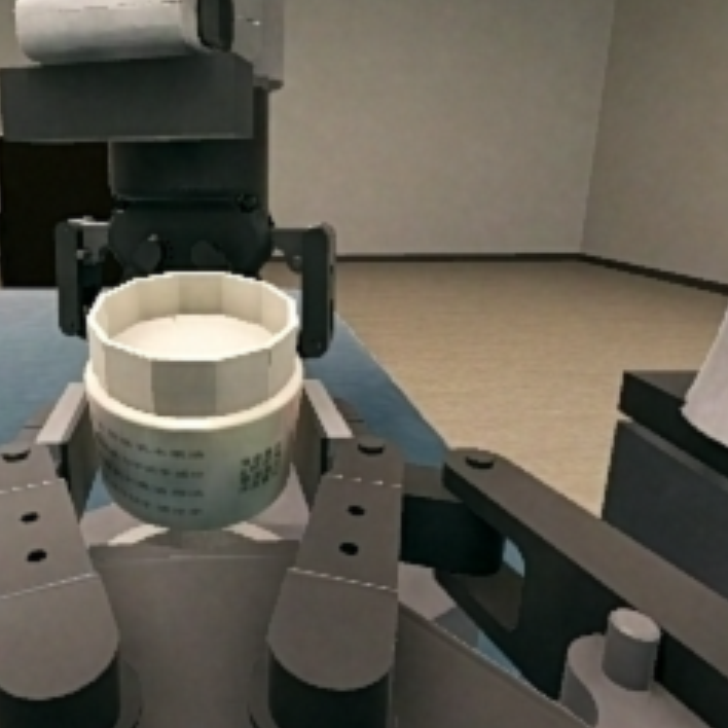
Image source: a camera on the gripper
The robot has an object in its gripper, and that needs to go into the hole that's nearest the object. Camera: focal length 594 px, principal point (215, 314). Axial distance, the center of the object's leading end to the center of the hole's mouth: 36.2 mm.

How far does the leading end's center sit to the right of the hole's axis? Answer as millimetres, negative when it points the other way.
+0.6
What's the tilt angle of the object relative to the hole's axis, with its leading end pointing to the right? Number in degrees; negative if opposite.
+0.3
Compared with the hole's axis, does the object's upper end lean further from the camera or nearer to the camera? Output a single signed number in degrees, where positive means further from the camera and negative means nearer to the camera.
-11.8
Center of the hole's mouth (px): (195, 584)
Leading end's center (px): (196, 463)
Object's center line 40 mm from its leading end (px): (194, 325)
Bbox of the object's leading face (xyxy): [101, 409, 290, 534]
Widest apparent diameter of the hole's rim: 198 px
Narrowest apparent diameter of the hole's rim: 134 px
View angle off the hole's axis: 52.1°
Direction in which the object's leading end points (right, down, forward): [0.00, 0.90, 0.43]
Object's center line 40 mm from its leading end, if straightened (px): (194, 313)
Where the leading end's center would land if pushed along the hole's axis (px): (197, 584)
